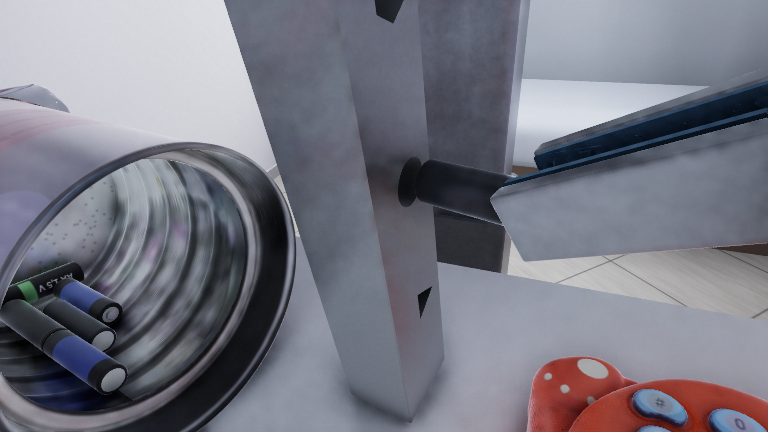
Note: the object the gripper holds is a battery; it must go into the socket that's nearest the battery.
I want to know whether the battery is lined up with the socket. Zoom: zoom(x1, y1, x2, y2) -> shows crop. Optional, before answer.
zoom(380, 100, 530, 250)
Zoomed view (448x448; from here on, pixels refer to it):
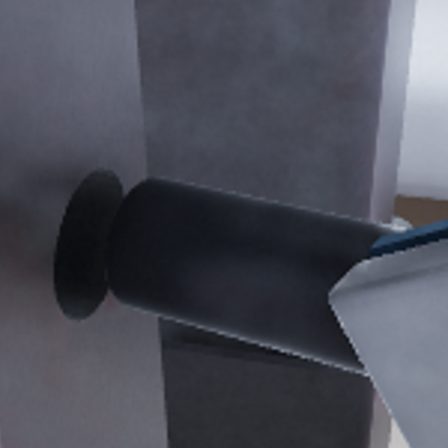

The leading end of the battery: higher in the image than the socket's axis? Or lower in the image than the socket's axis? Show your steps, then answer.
Leading end at x=130, y=238, socket at x=91, y=245
Gap along the axis ≈ 2.9 mm
Pushed straight in, it lands at x=106, y=233
Its miss has a component of 14.2 px toward the top of the picture
Scale that way ≈ 9.4 px/mm
Offset = 14.2 / 9.4 = 1.5 mm
=> Higher

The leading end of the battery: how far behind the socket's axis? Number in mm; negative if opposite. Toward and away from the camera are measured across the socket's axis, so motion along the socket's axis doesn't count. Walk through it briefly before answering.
Leading end at x=130, y=238, socket at x=91, y=245
Gap along the axis ≈ 2.9 mm
Pushed straight in, it lands at x=106, y=233
Its miss has a component of 11.9 px away from the viewer
Scale that way ≈ 3.93 px/mm
Offset = 11.9 / 3.93 = 3.0 mm
=> +3.0

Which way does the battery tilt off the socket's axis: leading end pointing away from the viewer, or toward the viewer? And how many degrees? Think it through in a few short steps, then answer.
If it were straight, the battery would be seen about 66° from end-on
It's seen about 58° from end-on
Its rear end leans 66 - 58 = 8° toward the viewer, so its leading end points away from the viewer
=> Away, 8°
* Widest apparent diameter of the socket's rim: 156 px
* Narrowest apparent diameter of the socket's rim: 66 px
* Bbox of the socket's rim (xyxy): [53, 168, 126, 320]
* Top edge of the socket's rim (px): x=107, y=168
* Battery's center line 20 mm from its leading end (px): x=298, y=280
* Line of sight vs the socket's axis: 65°
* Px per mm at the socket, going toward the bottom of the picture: 9.5
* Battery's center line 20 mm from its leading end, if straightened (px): x=310, y=275
